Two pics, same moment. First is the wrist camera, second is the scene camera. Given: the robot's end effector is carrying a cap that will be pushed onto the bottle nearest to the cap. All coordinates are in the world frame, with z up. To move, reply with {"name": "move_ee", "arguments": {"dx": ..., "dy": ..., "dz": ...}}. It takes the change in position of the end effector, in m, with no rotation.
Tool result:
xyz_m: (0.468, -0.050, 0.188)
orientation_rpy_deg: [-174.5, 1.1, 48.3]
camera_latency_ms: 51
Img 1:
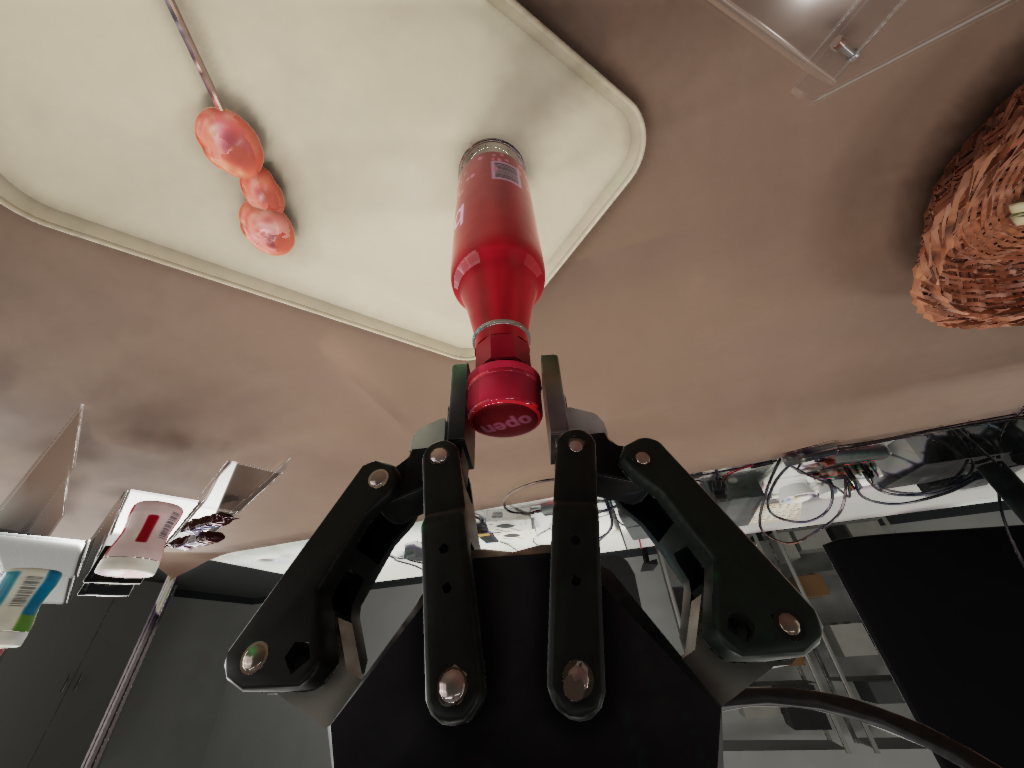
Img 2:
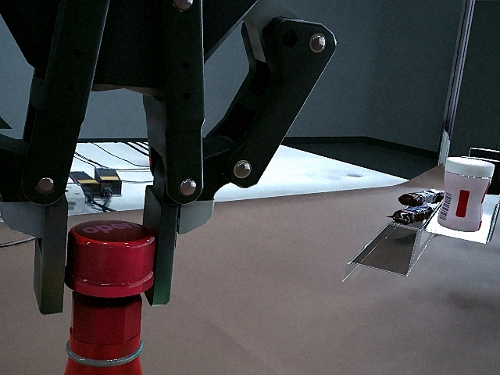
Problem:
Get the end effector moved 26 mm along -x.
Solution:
{"name": "move_ee", "arguments": {"dx": -0.026, "dy": 0.000, "dz": 0.000}}
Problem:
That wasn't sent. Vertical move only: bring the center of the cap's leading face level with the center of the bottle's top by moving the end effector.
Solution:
{"name": "move_ee", "arguments": {"dx": 0.000, "dy": 0.000, "dz": -0.007}}
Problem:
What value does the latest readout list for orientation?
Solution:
[-174.5, 1.1, 48.3]
